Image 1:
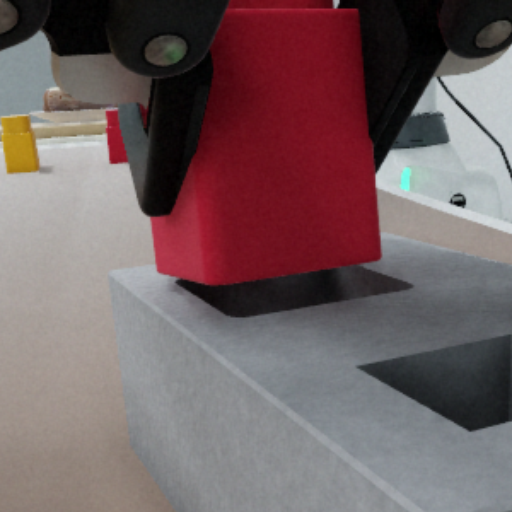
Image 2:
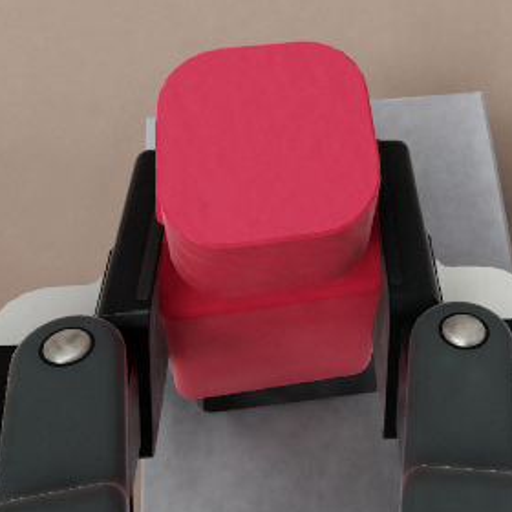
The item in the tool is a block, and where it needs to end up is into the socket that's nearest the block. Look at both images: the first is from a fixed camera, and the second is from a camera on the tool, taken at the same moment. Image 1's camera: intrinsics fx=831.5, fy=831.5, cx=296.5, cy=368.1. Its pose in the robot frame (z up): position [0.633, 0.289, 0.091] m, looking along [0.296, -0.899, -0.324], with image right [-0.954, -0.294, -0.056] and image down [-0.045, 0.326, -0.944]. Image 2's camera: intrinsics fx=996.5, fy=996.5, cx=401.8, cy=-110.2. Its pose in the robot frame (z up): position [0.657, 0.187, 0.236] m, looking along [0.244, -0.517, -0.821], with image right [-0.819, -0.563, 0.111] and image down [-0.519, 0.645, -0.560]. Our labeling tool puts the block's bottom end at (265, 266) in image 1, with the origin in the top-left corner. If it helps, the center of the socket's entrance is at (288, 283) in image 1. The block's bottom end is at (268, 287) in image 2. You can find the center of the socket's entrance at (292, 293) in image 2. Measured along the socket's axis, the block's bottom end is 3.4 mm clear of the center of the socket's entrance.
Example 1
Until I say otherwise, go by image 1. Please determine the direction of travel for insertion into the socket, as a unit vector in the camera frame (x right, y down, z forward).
[0.06, 0.94, 0.32]

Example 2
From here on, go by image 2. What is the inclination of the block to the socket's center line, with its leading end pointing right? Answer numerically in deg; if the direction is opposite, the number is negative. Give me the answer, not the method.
0

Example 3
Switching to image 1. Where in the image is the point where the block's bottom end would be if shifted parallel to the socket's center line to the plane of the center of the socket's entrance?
(266, 286)

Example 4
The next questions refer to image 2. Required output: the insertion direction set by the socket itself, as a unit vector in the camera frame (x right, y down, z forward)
[-0.11, 0.56, 0.82]

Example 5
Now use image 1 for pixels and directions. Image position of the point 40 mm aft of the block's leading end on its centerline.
(239, 17)

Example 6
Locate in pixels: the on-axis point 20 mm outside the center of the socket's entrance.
(281, 165)

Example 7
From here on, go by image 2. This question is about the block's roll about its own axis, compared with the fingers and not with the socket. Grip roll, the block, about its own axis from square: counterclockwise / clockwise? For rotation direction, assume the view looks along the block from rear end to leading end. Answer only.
Counterclockwise

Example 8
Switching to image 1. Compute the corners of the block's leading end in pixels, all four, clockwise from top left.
(152, 273), (304, 251), (389, 260), (212, 287)

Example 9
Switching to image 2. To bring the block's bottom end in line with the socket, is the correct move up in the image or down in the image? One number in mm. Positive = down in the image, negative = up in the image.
0.0

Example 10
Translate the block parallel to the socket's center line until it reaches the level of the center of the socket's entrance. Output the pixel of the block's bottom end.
(268, 292)

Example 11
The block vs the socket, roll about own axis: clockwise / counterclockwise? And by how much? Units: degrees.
Counterclockwise, 2°

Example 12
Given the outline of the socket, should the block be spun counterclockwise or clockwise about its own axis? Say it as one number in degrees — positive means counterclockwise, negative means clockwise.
-2

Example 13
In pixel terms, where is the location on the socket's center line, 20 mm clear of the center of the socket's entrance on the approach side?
(295, 263)

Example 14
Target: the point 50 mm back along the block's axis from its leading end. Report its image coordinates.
(267, 154)
